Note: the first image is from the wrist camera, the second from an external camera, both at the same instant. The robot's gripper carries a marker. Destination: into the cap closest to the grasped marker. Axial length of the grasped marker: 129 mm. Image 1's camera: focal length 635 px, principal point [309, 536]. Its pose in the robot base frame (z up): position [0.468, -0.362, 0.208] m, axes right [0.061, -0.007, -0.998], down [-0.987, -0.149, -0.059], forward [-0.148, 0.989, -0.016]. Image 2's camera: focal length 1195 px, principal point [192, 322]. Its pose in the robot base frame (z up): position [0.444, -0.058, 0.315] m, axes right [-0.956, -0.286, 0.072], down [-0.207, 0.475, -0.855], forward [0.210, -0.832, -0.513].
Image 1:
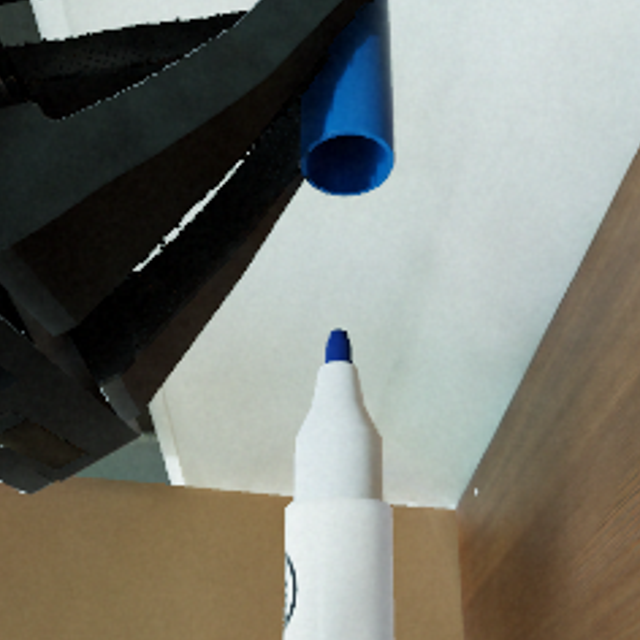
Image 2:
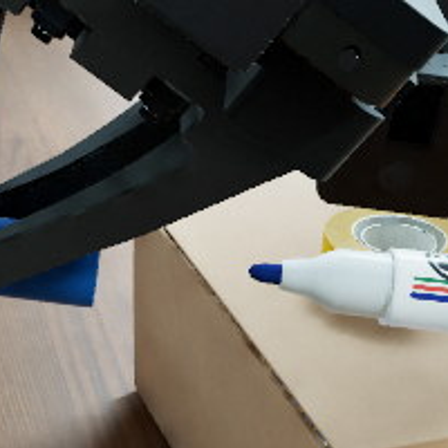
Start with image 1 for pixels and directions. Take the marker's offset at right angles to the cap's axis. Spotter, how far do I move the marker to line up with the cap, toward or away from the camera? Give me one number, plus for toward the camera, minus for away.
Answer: -3 mm
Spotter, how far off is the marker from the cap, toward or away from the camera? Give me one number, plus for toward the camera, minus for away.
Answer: +3 mm
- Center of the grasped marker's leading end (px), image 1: [338, 328]
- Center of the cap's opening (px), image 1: [347, 165]
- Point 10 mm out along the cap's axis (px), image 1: [348, 222]
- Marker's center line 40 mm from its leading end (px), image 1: [338, 593]
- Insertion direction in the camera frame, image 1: [-0.01, -0.99, 0.13]
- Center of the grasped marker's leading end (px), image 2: [247, 271]
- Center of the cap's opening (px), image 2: [97, 268]
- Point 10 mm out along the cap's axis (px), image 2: [148, 275]
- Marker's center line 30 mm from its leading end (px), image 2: [397, 287]
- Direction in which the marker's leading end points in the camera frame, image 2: [-0.99, -0.11, -0.06]
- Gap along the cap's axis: 29 mm
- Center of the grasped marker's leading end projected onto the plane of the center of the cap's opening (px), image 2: [99, 252]
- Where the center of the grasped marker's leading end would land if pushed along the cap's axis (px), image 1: [336, 151]
